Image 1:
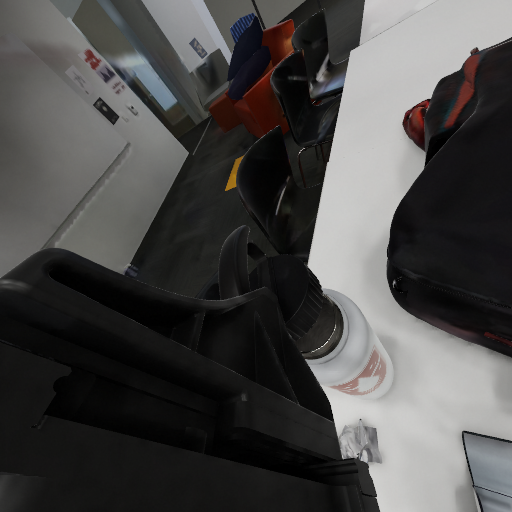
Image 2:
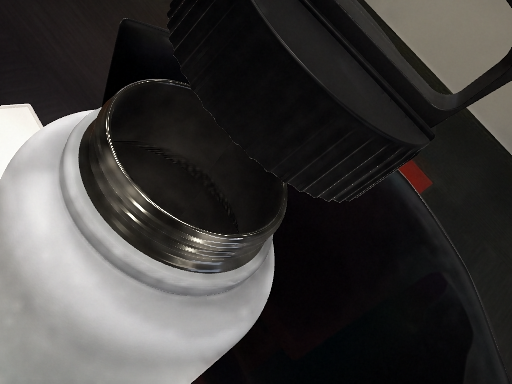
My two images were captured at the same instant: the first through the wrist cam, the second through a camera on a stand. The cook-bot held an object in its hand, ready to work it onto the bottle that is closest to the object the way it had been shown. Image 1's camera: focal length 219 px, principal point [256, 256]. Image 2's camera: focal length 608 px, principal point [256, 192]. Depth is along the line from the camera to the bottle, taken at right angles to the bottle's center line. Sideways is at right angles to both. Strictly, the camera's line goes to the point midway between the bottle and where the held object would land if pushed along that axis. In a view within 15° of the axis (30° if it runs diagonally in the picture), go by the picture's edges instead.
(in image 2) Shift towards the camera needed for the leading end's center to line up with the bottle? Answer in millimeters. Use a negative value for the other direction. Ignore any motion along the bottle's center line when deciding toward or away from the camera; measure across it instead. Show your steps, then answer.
Image 2: leading end at [275, 92], bottle at [203, 152]
Image 1: leading end at [284, 304], bottle at [303, 319]
Let g be the gap along the axis, d the offset away from image 2's camera, and s the offset to the right in image 2
s ≈ 5.5 mm
In image 2 it looks 23.5 mm out along the axis: 0.79 g + 0.61 d - 0.01 s = 23.5
In image 1 it looks 0.3 mm across the axis (down is positive): 0.86 d - 0.51 s = 0.3
Solving: g = 27.0 mm, d = 3.6 mm
So: 3.6
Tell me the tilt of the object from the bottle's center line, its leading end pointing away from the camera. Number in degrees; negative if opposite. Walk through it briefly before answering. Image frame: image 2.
If it were straight, the object would be seen about 61° from end-on
It's seen about 66° from end-on
Its back end leans 66 - 61 = 5° further from the camera, so its leading end points nearer to the camera
So: -5
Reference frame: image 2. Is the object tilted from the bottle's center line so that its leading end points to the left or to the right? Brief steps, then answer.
Leading end at [275, 92]
30 mm back along its center line: [361, 9]
If it were straight, that would be at [347, 1]
The difference has a component of 16.8 px to the right
At about 4.35 px/mm, that's 16.8 / 4.35 = 3.9 mm
Its back end leans asin(3.9 / 30) = 7° that way, so its leading end points to the left
So: Left
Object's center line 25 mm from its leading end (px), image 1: [266, 289]
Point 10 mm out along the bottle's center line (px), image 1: [298, 315]
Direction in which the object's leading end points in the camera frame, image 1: [0.62, 0.56, 0.54]
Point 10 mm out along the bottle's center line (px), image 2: [221, 128]
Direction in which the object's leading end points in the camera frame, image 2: [-0.65, 0.56, 0.52]
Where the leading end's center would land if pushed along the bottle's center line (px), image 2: [223, 158]
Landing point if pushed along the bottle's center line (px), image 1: [298, 315]
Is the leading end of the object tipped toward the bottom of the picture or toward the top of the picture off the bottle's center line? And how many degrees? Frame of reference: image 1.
Down, 6°
